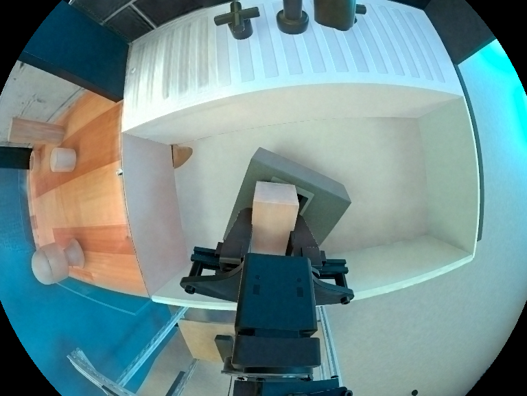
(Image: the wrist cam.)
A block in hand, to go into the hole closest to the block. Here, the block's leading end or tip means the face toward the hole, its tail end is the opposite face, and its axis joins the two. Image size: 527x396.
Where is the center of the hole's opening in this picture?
(276, 219)

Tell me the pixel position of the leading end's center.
(271, 215)

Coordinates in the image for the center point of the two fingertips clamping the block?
(271, 220)

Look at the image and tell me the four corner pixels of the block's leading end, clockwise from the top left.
(256, 180), (294, 184), (283, 243), (251, 240)

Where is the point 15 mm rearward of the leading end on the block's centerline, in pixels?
(271, 226)

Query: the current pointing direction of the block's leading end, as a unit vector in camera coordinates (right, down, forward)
[0.04, -0.49, 0.87]

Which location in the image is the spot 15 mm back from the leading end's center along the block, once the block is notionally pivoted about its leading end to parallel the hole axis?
(268, 226)

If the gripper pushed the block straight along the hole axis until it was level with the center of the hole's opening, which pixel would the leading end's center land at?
(271, 213)

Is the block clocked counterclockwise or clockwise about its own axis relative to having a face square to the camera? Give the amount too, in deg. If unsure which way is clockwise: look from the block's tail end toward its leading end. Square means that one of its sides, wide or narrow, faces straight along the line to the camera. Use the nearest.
5.8° clockwise

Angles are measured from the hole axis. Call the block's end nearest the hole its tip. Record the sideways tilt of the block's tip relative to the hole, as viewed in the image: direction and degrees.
Left, 6.7°

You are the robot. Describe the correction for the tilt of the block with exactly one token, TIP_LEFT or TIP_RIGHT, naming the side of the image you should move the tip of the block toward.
TIP_RIGHT

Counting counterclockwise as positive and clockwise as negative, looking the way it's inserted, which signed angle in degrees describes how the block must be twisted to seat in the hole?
-15.7°

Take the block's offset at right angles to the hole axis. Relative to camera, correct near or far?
Far

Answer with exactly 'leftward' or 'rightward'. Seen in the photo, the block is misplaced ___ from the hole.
leftward

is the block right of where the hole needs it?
no

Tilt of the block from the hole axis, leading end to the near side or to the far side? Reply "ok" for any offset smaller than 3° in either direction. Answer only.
ok
